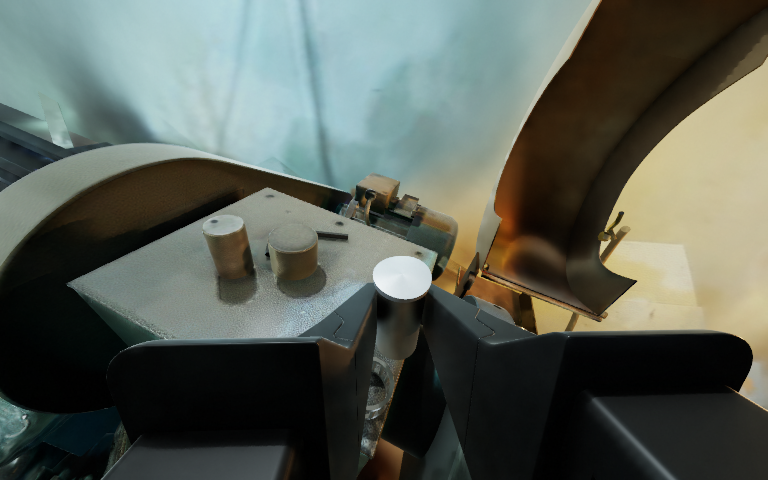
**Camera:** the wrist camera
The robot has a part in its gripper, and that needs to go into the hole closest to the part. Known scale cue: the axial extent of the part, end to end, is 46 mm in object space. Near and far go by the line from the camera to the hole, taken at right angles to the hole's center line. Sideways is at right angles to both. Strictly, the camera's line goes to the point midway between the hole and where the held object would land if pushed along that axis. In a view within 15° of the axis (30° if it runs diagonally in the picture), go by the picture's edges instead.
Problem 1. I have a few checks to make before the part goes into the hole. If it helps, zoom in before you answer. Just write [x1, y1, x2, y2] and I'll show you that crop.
[300, 240, 510, 450]
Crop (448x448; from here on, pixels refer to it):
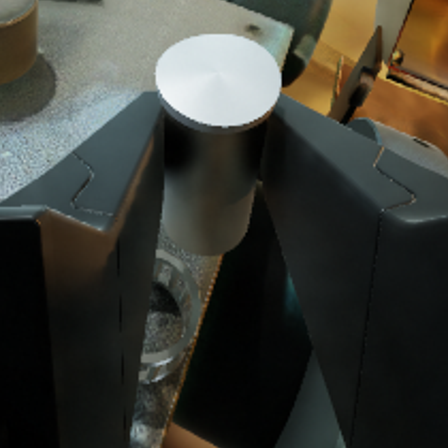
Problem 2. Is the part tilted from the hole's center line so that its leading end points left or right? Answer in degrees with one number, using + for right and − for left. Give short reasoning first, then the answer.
Leading end at [205, 213]
30 mm back along its center line: [212, 130]
If it were straight, that would be at [238, 133]
The difference has a component of 25.2 px left
At about 5.3 px/mm, that's 25.2 / 5.3 = 4.8 mm
Its tail end leans asin(4.8 / 30) = 9° that way, so its leading end points right
=> 9
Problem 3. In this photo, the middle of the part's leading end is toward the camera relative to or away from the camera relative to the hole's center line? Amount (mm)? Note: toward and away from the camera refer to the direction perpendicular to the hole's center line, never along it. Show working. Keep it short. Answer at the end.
Leading end at [205, 213], hole at [148, 301]
Gap along the axis ≈ 17.8 mm
Pushed straight in, it lands at [190, 250]
Its miss has a component of 64.2 px away from the camera
Scale that way ≈ 4.25 px/mm
Offset = 64.2 / 4.25 = 15.1 mm
=> 15.1 mm away
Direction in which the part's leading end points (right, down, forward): [-0.02, 0.79, 0.61]
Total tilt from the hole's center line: 10°
